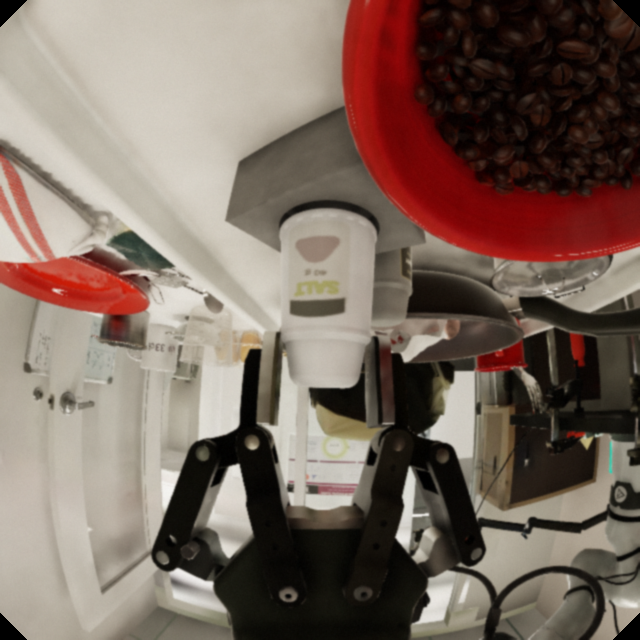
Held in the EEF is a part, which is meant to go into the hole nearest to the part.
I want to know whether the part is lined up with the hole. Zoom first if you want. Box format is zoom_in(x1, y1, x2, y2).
zoom_in(150, 160, 480, 490)
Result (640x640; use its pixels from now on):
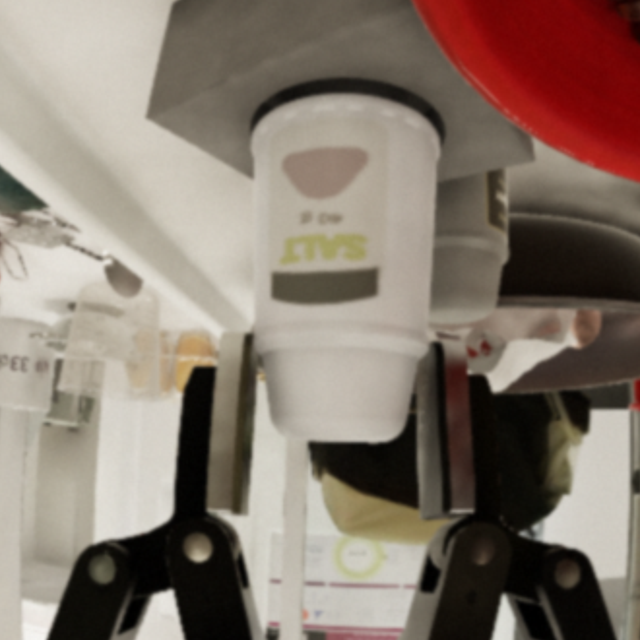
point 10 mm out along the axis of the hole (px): [346, 171]
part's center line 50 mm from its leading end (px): [340, 346]
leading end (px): [345, 144]
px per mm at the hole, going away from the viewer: 2.1
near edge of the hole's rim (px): [349, 77]
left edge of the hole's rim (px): [250, 134]
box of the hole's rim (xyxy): [250, 77, 444, 180]
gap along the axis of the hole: 2.7 mm
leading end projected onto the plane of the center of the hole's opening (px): [346, 135]
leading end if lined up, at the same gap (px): [347, 145]
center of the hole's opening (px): [347, 136]
